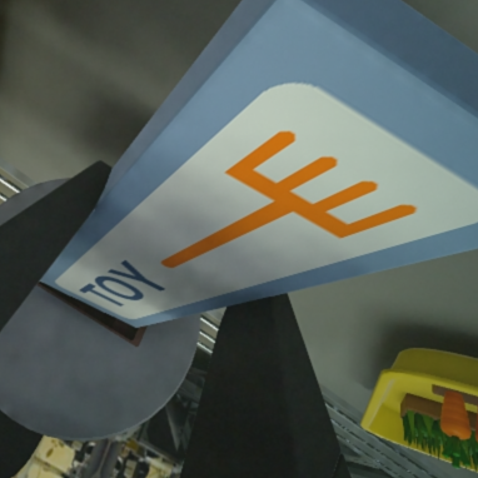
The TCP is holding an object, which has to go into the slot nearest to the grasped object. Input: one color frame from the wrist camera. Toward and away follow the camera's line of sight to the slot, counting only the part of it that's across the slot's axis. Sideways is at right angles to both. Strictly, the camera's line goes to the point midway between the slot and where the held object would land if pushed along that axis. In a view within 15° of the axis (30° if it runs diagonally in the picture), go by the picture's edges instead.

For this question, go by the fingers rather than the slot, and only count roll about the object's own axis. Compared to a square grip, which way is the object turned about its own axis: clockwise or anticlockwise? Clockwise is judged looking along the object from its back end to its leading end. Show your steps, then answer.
Across its leading end, its midline runs from (41, 264) to (141, 313)
Square in the fingers, that would run from (44, 260) to (140, 317)
So it's rolled about 5° anticlockwise
Answer: anticlockwise

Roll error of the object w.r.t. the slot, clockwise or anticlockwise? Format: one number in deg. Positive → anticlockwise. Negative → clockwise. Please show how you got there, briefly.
Across its leading end, its midline runs from (41, 264) to (141, 313)
Matched to the slot, that would run from (44, 259) to (139, 318)
So it's rolled about 6° anticlockwise
Answer: 6
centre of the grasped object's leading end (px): (92, 289)
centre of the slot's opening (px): (91, 291)
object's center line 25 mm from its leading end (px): (117, 274)
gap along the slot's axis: 3.4 mm
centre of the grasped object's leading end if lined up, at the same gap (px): (93, 290)
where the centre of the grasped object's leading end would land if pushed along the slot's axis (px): (90, 290)
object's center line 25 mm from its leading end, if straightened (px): (117, 274)
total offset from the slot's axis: 0.5 mm
